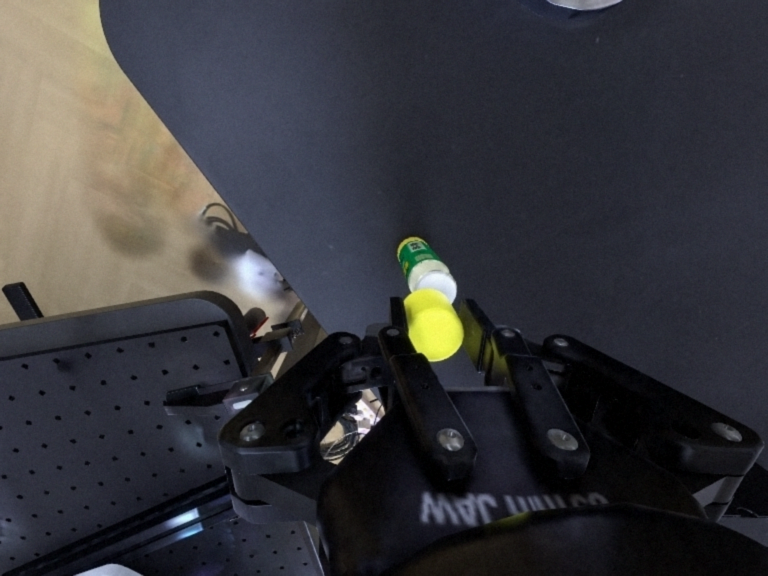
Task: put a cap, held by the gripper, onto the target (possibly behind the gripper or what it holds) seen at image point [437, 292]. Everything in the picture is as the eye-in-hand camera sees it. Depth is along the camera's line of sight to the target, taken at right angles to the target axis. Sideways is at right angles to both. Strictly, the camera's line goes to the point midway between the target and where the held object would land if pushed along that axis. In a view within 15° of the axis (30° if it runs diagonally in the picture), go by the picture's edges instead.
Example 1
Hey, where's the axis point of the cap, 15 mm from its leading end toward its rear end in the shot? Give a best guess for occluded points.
[429, 324]
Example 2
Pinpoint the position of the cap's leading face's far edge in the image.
[436, 333]
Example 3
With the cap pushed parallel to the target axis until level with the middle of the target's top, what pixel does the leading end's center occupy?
[423, 306]
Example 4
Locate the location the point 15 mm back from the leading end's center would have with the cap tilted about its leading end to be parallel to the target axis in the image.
[430, 324]
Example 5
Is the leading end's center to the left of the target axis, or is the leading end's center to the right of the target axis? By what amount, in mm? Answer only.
11.4 mm left
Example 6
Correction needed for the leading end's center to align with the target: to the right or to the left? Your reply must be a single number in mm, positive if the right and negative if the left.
11.4
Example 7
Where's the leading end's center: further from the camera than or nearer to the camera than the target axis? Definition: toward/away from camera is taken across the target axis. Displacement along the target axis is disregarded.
Further
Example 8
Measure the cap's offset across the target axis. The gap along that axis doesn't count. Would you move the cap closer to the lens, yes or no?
Yes
